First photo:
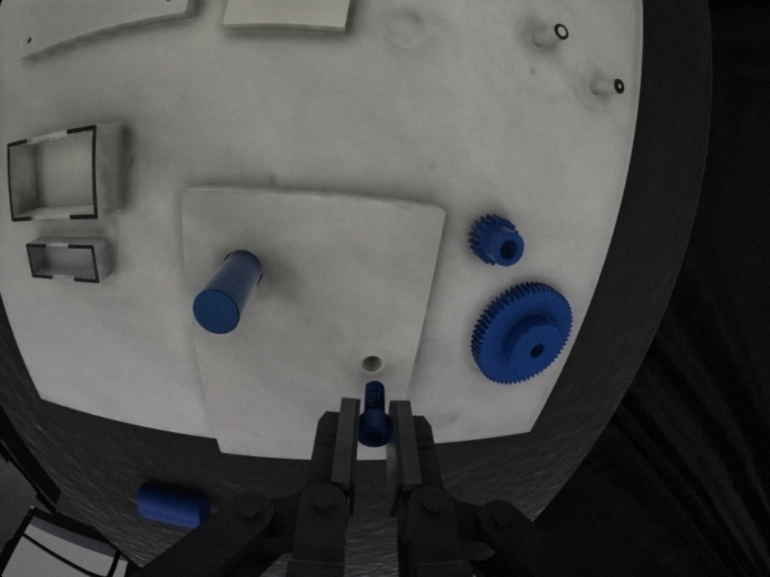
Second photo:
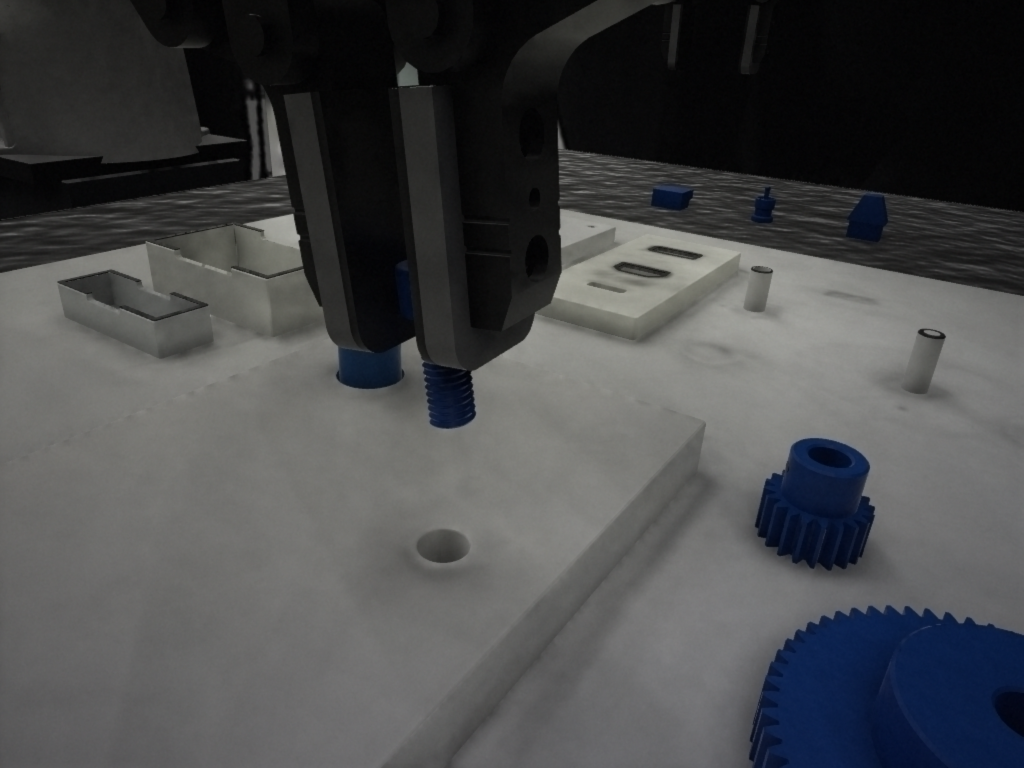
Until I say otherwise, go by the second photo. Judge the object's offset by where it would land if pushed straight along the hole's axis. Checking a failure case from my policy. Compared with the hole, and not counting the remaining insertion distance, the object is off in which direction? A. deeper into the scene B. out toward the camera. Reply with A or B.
A
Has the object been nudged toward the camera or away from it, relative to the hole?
Away from it
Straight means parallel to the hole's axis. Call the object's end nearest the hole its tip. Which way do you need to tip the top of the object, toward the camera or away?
toward
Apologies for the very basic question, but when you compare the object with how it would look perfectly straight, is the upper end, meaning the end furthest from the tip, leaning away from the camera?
Yes
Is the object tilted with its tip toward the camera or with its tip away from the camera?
It's tilted 5° with its tip toward the camera.
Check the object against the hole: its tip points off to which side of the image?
Right
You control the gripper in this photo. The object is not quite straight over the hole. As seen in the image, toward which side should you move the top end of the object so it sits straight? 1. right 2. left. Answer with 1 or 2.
1
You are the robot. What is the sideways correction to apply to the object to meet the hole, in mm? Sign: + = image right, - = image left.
-1.3 mm
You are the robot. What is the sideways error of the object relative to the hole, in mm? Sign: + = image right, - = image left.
+1.3 mm
